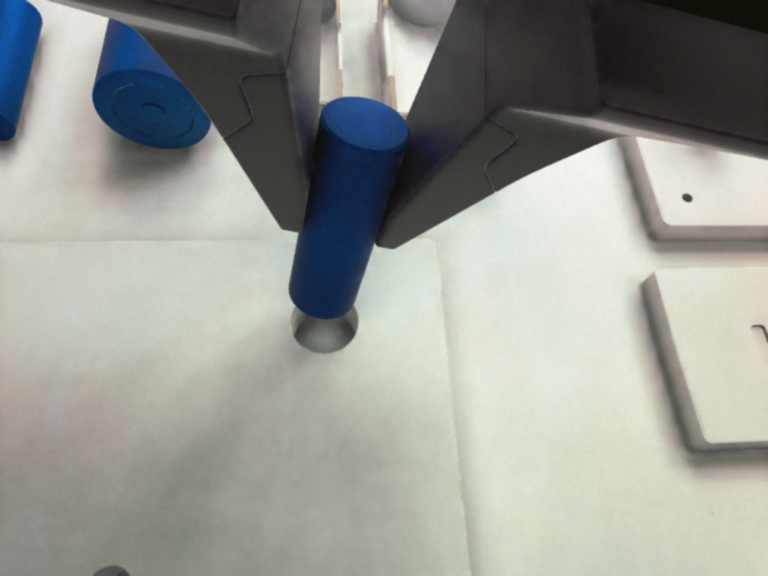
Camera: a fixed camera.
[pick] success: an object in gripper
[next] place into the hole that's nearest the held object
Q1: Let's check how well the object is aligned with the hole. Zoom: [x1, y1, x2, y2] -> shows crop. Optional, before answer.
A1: [220, 140, 530, 450]
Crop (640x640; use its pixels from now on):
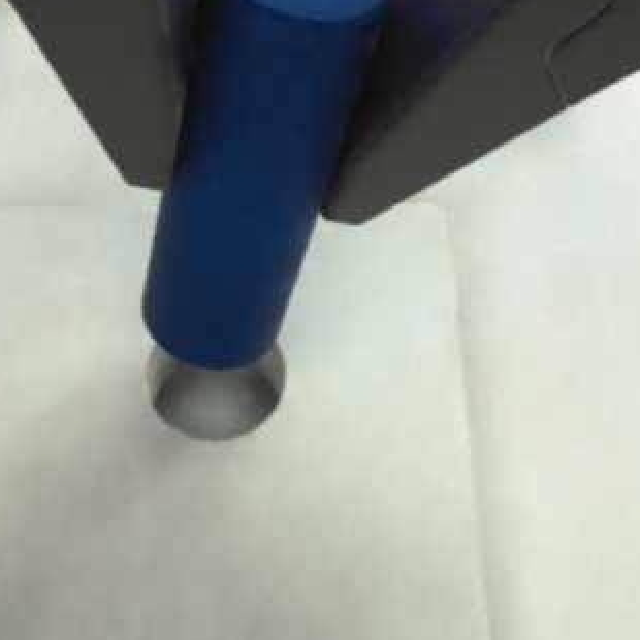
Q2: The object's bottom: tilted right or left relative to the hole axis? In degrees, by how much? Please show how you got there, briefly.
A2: Bottom at (210, 315)
30 mm back along its center line: (259, 127)
If it were straight, that would be at (205, 172)
The difference has a component of 56.1 px right
At about 10.71 px/mm, that's 56.1 / 10.71 = 5.2 mm
Its back end leans asin(5.2 / 30) = 10° that way, so its bottom points left
So: Left, 10 degrees
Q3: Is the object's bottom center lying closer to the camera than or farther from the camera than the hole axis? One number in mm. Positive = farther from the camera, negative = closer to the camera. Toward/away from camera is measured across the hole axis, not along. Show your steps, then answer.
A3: Bottom at (210, 315), hole at (215, 374)
Gap along the axis ≈ 12.7 mm
Pushed straight in, it lands at (212, 361)
Its miss has a component of 13.4 px farther from the camera
Scale that way ≈ 7.43 px/mm
Offset = 13.4 / 7.43 = 1.8 mm
So: 1.8
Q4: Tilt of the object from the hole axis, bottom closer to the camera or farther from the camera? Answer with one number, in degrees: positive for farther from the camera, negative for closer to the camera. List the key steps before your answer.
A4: Bottom at (210, 315)
30 mm back along its center line: (259, 127)
If it were straight, that would be at (205, 172)
The difference has a component of 49.6 px farther from the camera
At about 8.93 px/mm, that's 49.6 / 8.93 = 5.6 mm
Its back end leans asin(5.6 / 30) = 11° that way, so its bottom points closer to the camera
So: -11
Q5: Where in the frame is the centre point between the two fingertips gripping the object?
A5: (263, 161)
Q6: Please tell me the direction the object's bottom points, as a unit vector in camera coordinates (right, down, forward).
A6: [-0.23, 0.61, 0.76]
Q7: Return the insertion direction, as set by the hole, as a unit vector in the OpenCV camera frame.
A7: [-0.08, 0.45, 0.89]
